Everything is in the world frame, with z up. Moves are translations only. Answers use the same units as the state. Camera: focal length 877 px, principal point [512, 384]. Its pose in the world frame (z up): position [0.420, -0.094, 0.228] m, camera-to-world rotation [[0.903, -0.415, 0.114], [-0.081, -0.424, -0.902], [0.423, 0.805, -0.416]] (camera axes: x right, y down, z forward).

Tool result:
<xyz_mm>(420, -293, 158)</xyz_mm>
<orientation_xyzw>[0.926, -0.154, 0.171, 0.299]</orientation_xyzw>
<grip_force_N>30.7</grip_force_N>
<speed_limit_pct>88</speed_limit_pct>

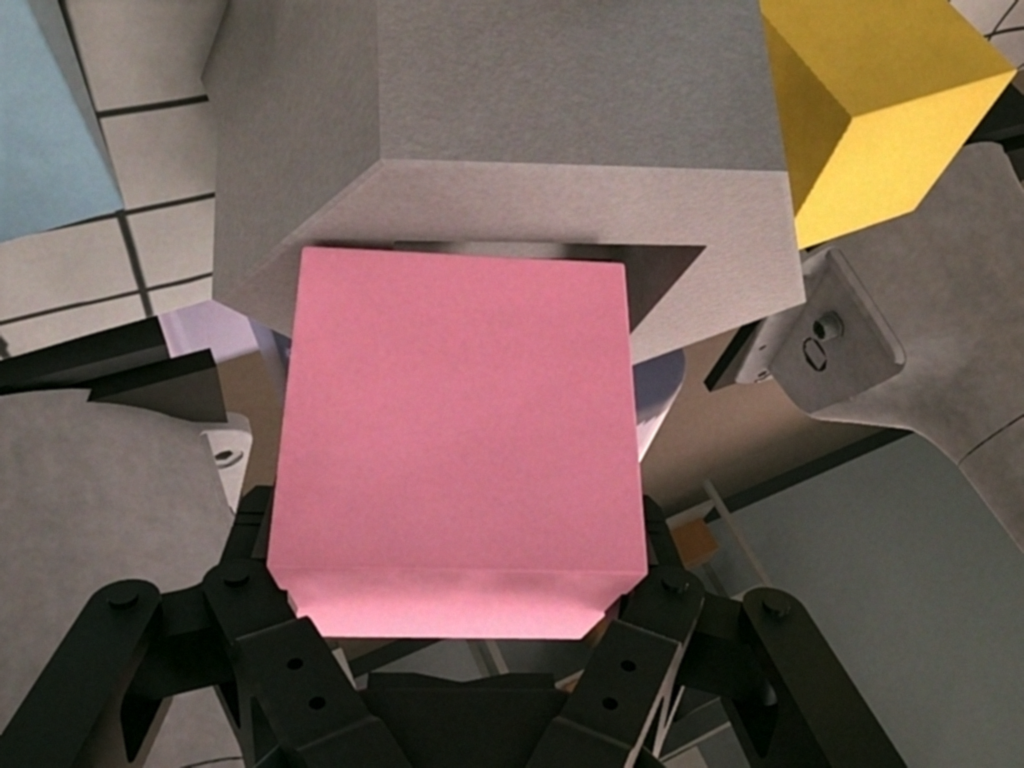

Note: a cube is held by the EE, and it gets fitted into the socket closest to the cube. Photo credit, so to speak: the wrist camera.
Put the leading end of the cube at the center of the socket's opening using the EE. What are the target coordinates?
(441, -301, 154)
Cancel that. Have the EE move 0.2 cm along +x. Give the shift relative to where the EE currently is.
(2, 0, 0)
